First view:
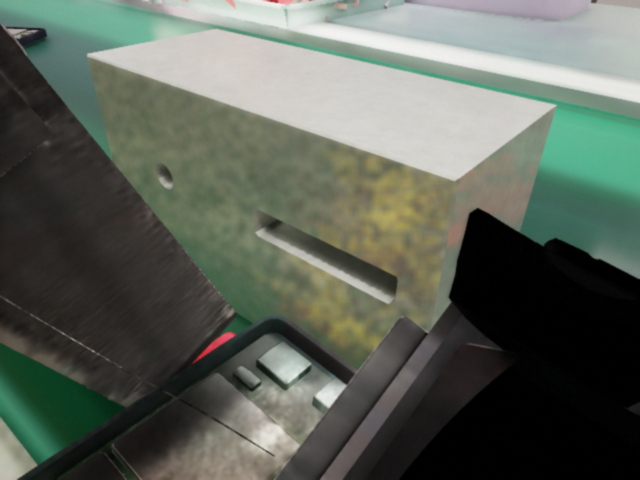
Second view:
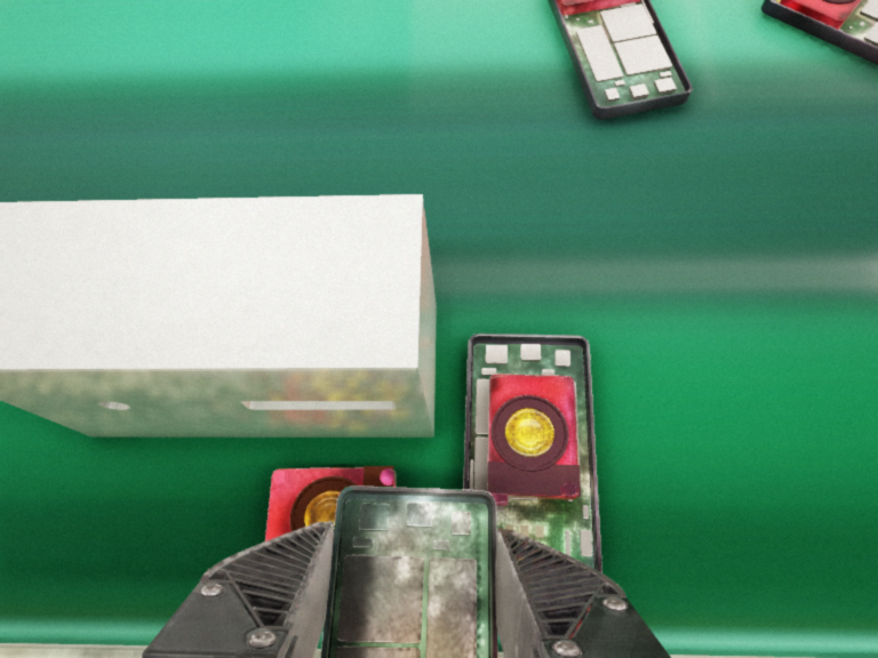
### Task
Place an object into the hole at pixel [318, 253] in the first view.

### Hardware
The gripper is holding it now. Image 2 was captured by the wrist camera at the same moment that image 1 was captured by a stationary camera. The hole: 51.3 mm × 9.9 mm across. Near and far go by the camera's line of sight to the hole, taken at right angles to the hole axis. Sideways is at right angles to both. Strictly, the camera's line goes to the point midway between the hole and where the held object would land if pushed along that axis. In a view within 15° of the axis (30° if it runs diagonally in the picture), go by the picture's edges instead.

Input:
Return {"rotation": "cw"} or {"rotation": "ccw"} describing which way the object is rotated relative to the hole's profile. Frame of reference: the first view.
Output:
{"rotation": "cw"}
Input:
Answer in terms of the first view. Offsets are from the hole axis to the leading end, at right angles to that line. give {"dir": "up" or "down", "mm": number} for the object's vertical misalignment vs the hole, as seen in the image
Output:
{"dir": "down", "mm": 29.8}
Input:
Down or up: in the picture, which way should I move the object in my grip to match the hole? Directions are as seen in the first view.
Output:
up
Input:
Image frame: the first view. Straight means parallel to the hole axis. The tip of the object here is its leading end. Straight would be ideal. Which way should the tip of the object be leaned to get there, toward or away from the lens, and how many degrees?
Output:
Toward the lens, 2°
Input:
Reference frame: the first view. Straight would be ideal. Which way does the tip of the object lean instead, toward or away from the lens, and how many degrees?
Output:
Away from the lens, 2°
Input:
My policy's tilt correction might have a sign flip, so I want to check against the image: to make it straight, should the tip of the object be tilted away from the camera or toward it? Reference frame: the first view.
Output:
The tip should be tilted toward the camera.
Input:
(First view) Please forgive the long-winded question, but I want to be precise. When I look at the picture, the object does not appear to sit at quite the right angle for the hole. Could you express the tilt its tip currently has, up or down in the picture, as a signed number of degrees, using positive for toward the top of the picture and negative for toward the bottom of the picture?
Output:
-2°
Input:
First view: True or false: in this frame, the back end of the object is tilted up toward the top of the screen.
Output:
True
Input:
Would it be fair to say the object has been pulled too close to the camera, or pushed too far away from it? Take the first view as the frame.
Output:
pulled
